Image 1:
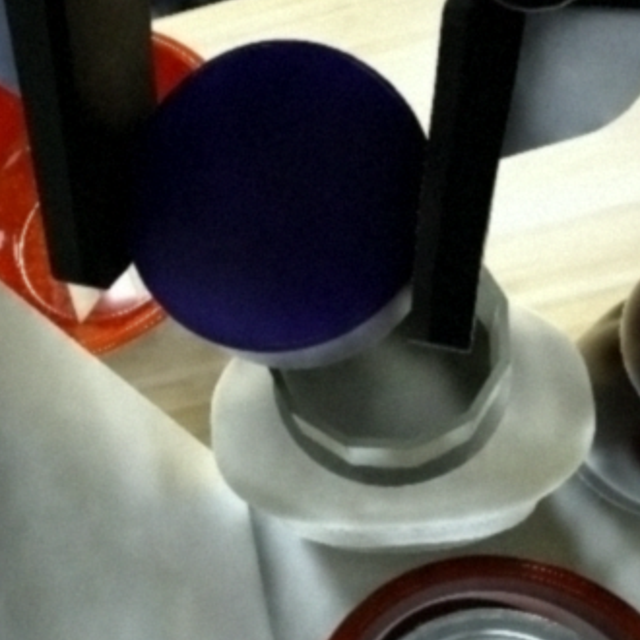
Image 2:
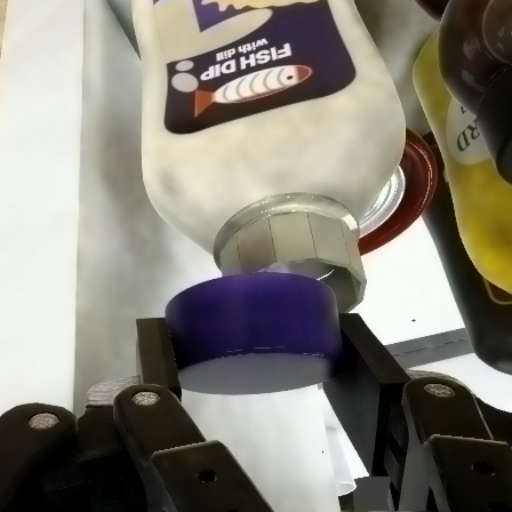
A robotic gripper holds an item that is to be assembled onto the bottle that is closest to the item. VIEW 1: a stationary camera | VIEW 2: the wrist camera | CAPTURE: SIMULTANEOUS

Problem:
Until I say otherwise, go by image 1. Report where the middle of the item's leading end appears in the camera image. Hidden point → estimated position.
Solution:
(295, 227)
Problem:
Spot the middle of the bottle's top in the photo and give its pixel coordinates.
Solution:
(382, 328)
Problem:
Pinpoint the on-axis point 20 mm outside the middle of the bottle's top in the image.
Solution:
(376, 273)
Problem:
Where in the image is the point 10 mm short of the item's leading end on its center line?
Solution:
(281, 207)
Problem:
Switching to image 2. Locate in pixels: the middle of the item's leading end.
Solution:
(247, 304)
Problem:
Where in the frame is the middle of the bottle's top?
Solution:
(294, 299)
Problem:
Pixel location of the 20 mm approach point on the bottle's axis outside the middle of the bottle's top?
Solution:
(307, 368)
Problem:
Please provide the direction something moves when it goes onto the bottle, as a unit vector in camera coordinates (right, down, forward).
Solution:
[-0.02, -0.84, 0.55]
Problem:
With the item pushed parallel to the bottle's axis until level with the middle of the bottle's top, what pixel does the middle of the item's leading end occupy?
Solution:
(243, 277)
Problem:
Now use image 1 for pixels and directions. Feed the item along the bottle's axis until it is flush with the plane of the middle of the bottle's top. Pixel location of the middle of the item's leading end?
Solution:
(302, 250)
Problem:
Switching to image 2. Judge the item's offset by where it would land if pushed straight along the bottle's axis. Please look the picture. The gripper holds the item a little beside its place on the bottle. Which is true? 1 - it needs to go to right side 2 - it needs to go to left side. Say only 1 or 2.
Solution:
1
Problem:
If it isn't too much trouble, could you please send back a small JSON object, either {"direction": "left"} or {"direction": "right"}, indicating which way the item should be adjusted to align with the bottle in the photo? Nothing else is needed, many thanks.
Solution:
{"direction": "right"}
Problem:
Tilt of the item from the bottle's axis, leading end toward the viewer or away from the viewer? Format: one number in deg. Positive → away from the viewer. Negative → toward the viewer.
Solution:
-11.8
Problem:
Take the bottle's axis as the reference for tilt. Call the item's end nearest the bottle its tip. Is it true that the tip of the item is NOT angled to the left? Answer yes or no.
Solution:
yes
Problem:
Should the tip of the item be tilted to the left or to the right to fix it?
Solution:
The tip should be tilted to the left.
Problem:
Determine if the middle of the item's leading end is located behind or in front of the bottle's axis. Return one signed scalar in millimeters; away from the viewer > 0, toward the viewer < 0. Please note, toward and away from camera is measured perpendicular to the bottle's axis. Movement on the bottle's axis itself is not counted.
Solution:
-13.9
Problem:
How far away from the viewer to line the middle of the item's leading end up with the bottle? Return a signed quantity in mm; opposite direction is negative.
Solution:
+13.9
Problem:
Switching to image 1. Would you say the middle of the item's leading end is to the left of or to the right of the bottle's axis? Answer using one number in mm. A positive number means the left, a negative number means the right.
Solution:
+9.2
